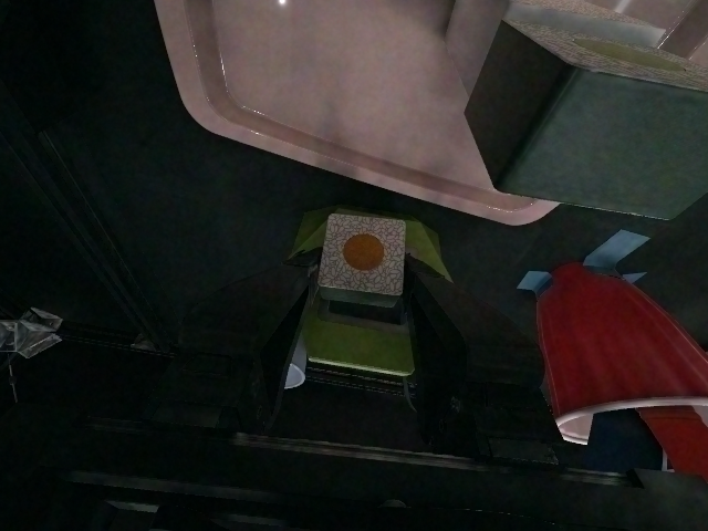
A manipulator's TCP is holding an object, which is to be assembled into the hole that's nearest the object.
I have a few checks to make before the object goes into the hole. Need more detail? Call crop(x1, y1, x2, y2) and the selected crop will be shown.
crop(240, 190, 420, 370)
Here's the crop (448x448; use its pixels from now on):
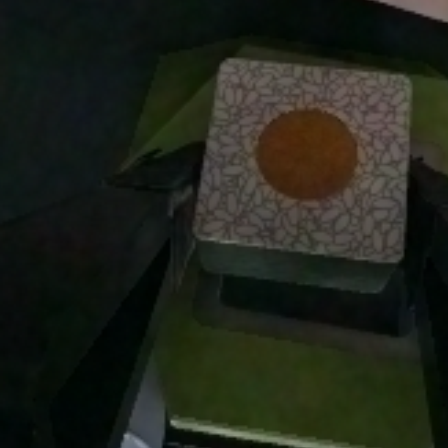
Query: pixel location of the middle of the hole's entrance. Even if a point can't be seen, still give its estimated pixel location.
(325, 228)
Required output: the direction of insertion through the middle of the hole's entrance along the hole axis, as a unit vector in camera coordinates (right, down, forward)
[-0.09, 0.38, 0.92]
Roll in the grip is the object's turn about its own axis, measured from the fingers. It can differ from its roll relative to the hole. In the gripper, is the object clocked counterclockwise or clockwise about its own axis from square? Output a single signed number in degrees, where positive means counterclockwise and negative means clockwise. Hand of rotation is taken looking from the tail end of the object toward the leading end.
-1
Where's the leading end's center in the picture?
(300, 196)
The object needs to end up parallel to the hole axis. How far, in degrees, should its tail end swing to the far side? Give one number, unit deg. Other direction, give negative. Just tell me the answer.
1
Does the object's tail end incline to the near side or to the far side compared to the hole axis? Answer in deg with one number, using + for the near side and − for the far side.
1
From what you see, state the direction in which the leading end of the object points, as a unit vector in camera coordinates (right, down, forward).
[-0.03, 0.38, 0.92]
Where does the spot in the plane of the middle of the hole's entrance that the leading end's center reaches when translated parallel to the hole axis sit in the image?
(296, 210)
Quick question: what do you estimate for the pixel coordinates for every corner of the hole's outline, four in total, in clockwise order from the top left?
(248, 128), (424, 159), (410, 339), (215, 306)
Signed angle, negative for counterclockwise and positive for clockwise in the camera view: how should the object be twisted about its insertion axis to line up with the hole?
2°
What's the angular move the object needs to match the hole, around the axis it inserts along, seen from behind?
2 degrees clockwise
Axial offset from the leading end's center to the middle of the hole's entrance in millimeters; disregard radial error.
8.4 mm
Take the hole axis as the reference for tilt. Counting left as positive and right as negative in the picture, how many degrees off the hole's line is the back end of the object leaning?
3°
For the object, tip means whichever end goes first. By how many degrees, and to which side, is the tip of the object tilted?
3° to the right
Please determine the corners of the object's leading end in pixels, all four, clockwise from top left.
(225, 107), (393, 126), (384, 294), (199, 273)
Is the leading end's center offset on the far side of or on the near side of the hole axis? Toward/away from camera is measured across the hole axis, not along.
far side
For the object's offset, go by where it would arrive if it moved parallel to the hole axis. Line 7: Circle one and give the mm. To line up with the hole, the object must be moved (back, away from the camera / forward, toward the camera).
Forward, toward the camera, 1.6 mm
